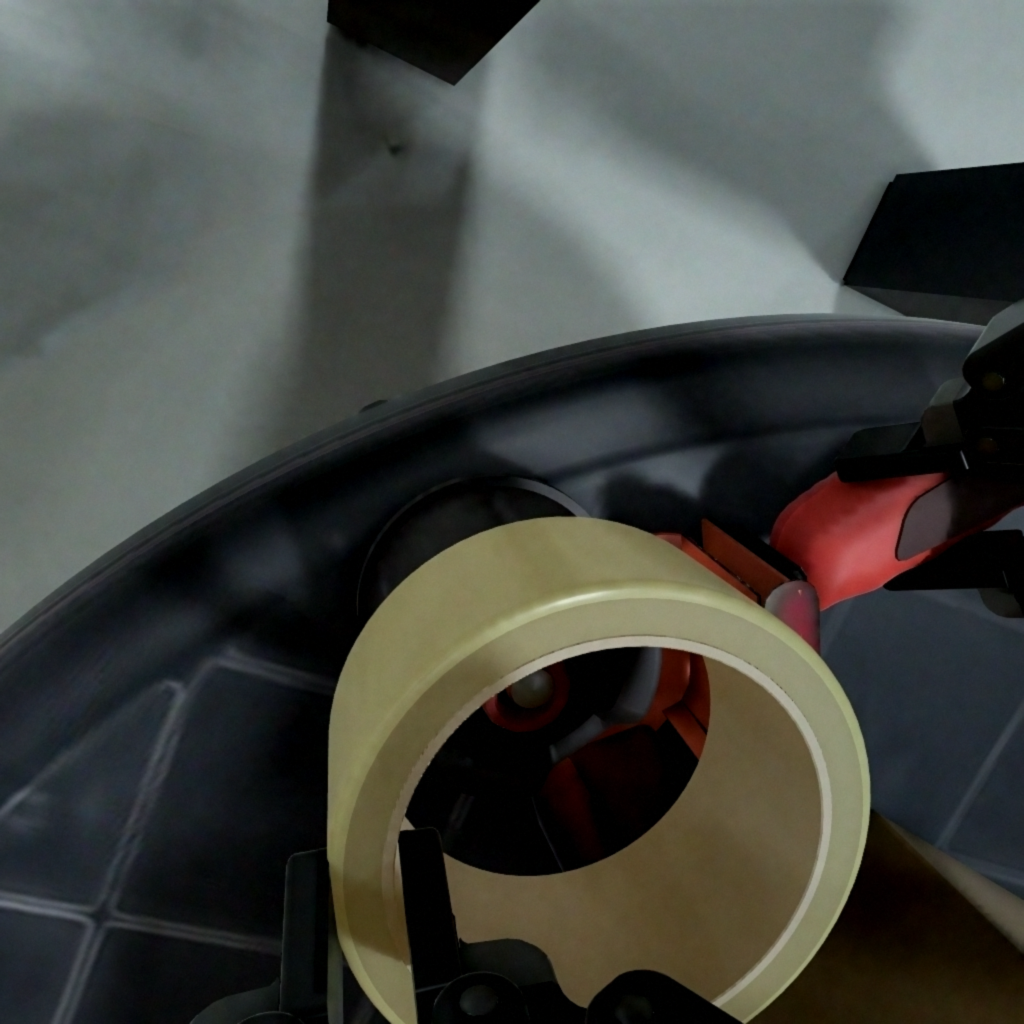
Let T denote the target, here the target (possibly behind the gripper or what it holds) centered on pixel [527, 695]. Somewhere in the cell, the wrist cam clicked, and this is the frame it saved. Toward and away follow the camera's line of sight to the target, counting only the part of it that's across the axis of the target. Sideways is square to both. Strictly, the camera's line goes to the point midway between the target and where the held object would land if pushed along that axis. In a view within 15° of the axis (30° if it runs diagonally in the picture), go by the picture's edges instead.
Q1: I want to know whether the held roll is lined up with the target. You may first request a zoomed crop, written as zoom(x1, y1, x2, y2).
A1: zoom(160, 400, 750, 990)
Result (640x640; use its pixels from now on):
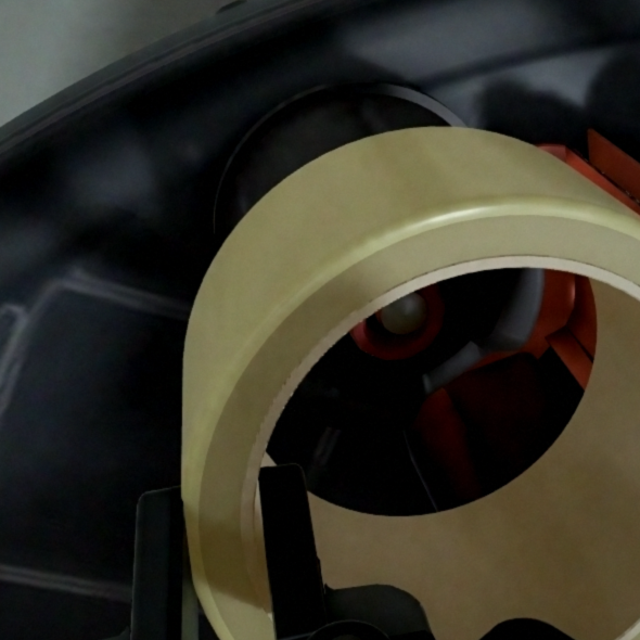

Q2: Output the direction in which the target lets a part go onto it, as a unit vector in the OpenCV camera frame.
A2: [-0.22, -0.30, 0.93]

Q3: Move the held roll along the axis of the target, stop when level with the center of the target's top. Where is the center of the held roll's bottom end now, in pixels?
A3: (398, 301)

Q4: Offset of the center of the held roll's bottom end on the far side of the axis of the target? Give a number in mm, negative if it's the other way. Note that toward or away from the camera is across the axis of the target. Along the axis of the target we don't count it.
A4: -4.5

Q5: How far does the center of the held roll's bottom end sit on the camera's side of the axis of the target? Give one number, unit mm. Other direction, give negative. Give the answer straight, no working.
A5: +4.5

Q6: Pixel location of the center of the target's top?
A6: (398, 320)

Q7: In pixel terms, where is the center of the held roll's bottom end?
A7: (424, 353)

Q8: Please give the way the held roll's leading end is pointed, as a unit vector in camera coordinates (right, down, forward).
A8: [-0.19, -0.23, 0.95]

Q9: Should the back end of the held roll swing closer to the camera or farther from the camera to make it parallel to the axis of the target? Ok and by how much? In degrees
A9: 5 deg farther

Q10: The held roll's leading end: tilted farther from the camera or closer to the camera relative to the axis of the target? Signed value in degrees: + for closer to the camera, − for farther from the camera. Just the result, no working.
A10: -5

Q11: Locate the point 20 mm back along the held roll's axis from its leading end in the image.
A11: (449, 402)

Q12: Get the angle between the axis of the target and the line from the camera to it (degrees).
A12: 32
